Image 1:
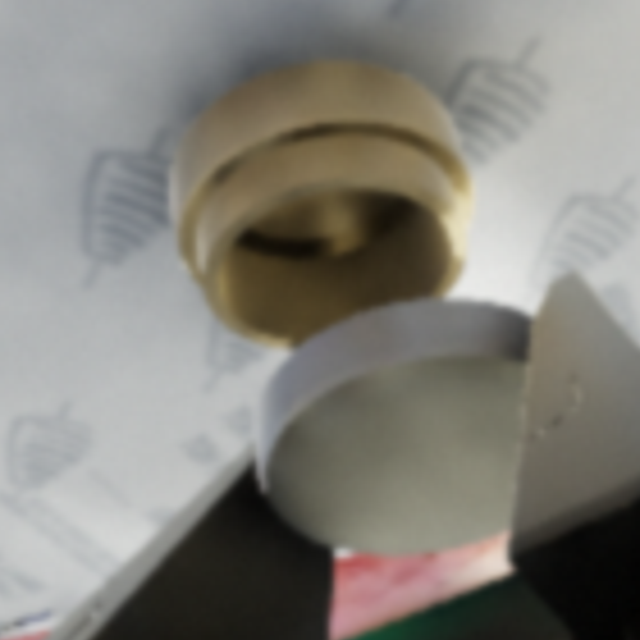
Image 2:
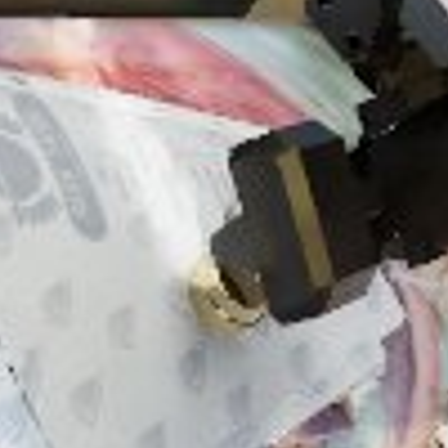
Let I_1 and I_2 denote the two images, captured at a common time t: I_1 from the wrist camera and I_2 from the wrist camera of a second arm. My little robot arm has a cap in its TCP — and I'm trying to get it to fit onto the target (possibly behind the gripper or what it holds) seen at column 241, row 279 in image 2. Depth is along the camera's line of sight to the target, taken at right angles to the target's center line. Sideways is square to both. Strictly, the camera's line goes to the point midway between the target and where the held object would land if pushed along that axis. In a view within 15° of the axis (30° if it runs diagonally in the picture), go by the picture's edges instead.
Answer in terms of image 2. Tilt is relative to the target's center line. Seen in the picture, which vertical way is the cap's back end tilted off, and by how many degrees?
Down, 6°
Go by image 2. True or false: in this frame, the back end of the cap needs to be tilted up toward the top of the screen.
True
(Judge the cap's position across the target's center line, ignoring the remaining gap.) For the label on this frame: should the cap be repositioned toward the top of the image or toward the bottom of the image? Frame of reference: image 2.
Bottom
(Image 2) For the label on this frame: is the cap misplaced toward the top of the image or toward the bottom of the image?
Top
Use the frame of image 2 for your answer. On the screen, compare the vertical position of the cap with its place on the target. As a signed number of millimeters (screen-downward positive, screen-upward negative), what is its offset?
-6.6 mm
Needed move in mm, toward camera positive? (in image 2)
-2.2 mm
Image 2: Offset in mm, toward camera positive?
2.2 mm
